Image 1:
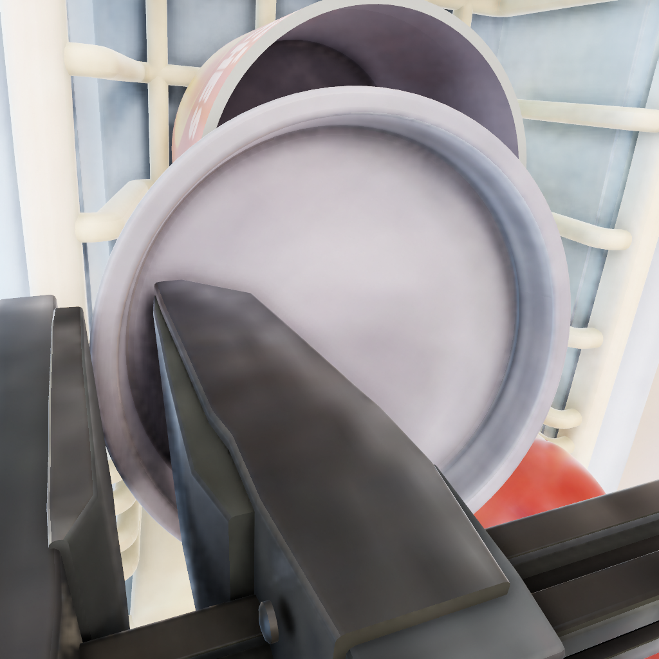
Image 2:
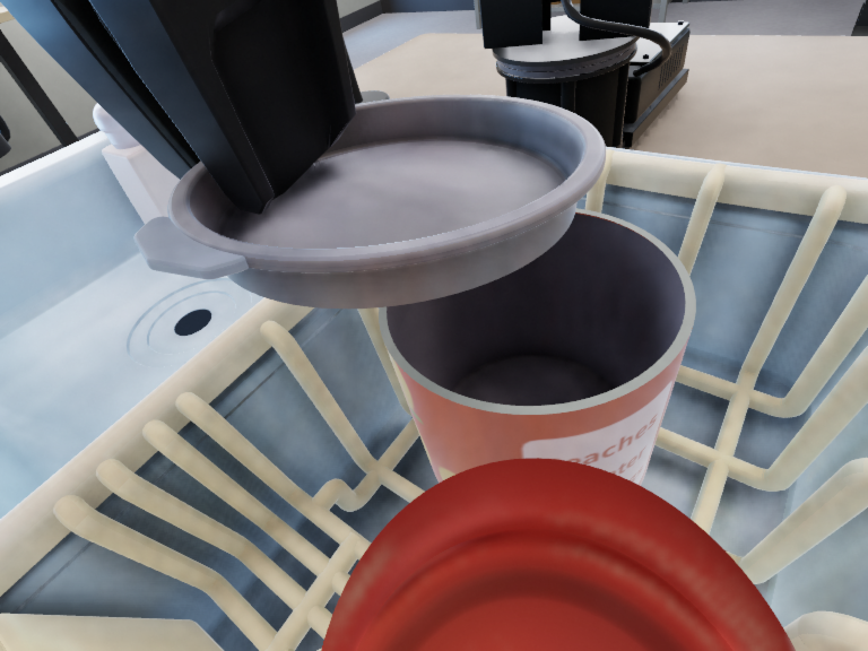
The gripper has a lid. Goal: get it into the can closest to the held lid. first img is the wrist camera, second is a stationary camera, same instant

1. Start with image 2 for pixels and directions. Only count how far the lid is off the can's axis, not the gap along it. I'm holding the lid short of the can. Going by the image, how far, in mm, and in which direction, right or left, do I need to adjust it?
21.8 mm, right

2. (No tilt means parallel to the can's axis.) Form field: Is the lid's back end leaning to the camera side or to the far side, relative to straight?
The back end leans 5° to the far side.

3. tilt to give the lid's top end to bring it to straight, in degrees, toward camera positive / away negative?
+5°

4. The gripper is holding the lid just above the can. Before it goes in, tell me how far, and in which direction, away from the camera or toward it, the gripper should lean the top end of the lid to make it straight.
5 degrees, toward the camera

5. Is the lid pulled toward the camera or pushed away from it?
pulled

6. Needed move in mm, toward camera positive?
-4.1 mm

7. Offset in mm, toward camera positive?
4.1 mm

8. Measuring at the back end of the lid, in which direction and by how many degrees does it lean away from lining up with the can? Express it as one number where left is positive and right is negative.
-4°

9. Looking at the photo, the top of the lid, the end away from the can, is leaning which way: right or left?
right

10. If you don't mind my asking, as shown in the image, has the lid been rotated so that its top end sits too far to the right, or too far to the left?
Its top end sits 4° too far to the right.
